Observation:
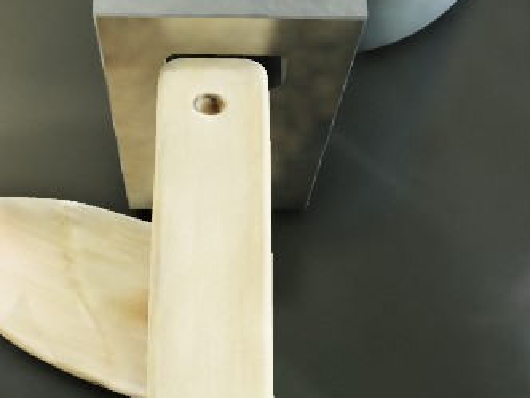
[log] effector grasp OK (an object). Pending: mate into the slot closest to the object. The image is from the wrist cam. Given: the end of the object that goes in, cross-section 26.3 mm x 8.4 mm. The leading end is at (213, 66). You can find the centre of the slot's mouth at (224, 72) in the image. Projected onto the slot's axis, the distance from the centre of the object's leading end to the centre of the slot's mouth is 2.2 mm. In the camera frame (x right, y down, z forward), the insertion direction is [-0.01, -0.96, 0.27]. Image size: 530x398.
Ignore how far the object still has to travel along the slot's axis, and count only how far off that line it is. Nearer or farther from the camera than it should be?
nearer
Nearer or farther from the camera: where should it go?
farther
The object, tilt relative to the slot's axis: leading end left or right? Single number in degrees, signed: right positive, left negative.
+1
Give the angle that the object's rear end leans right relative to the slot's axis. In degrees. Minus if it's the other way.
-1
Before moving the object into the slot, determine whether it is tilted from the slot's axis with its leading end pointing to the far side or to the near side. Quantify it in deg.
11° to the far side
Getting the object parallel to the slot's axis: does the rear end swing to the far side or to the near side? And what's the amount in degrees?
11° to the far side
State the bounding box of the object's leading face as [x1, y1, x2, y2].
[169, 54, 257, 77]
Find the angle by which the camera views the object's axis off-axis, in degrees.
41
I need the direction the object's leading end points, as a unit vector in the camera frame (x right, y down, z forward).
[0.00, -0.89, 0.45]
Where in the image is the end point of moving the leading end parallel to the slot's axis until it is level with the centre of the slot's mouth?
(213, 58)
